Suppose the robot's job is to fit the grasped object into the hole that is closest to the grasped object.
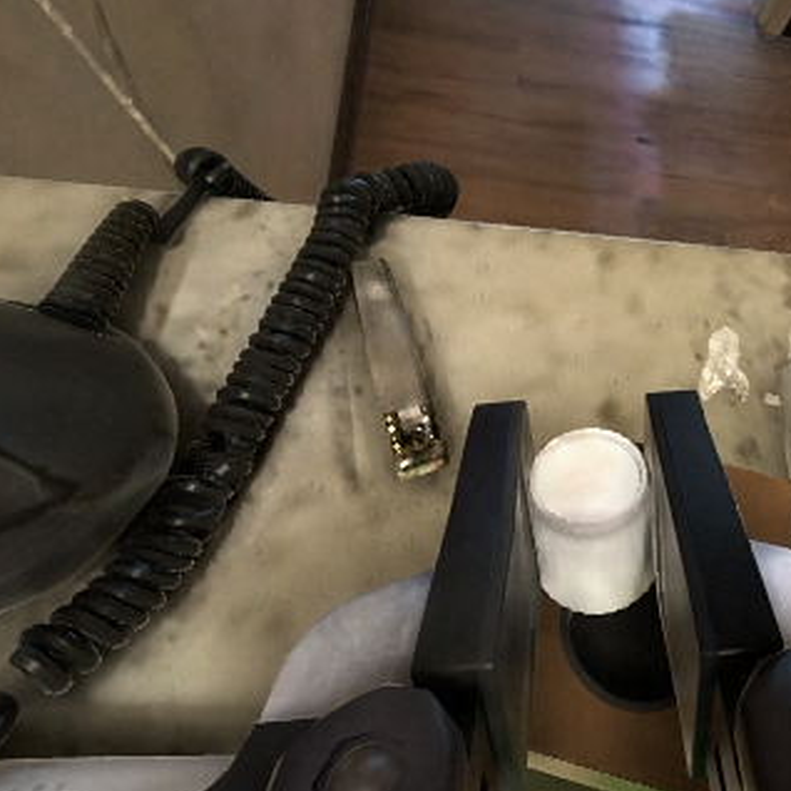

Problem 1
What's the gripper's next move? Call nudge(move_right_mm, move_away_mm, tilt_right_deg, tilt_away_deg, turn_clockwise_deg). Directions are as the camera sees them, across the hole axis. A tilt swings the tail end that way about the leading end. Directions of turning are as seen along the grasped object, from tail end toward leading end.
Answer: nudge(8.6, -5.1, 8, -3, 0)
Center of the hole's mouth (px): [638, 620]
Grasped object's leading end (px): [596, 551]
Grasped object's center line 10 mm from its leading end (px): [593, 515]
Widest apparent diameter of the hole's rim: 152 px
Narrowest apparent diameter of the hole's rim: 136 px
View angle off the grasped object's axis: 27°
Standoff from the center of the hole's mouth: 5.9 mm
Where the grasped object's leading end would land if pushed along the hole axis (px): [593, 566]
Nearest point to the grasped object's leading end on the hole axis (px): [643, 608]
